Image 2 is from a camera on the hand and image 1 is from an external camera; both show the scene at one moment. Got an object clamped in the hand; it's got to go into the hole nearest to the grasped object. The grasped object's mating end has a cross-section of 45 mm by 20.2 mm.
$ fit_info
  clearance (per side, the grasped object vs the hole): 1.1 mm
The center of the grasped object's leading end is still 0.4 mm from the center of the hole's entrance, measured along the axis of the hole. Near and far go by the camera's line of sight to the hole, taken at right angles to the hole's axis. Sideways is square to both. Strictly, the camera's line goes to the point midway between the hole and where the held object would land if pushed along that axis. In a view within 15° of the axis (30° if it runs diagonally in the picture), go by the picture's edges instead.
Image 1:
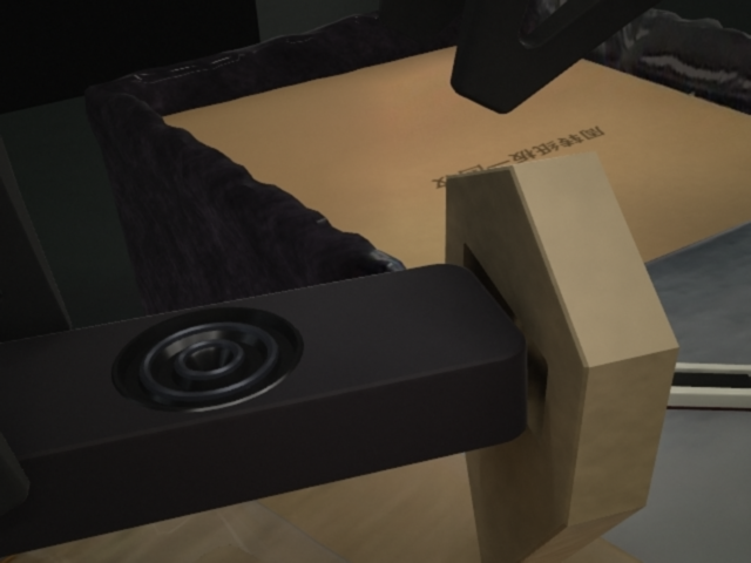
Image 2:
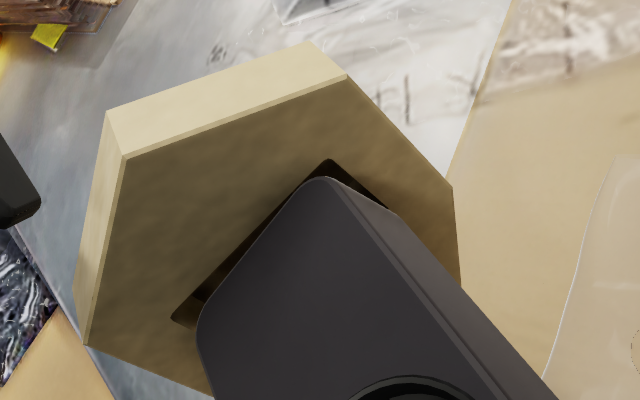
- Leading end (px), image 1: [499, 338]
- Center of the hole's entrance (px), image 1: [499, 336]
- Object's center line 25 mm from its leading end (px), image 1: [390, 359]
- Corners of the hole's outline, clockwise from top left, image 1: [463, 239], [549, 364], [540, 446], [461, 315]
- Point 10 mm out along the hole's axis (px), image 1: [457, 345]
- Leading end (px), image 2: [284, 259]
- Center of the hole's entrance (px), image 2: [281, 261]
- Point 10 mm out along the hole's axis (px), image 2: [298, 291]
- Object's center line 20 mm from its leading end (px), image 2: [320, 323]
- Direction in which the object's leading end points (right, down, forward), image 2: [-0.38, -0.53, 0.76]
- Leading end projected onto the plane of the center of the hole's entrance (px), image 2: [283, 258]
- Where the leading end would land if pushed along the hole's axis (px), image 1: [501, 338]
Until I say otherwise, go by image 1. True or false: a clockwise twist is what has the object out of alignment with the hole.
False
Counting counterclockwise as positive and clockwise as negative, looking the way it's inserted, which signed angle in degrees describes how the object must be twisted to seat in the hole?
-8°
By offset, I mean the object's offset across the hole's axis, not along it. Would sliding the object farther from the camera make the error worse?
No
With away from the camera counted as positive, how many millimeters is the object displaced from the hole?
-1 mm
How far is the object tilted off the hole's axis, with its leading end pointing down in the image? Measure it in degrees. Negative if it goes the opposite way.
1
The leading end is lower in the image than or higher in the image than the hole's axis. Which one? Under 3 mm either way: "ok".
ok
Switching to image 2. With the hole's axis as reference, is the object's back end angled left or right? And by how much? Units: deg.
1 deg left
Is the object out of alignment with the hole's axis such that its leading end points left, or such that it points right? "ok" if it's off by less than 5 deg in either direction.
ok
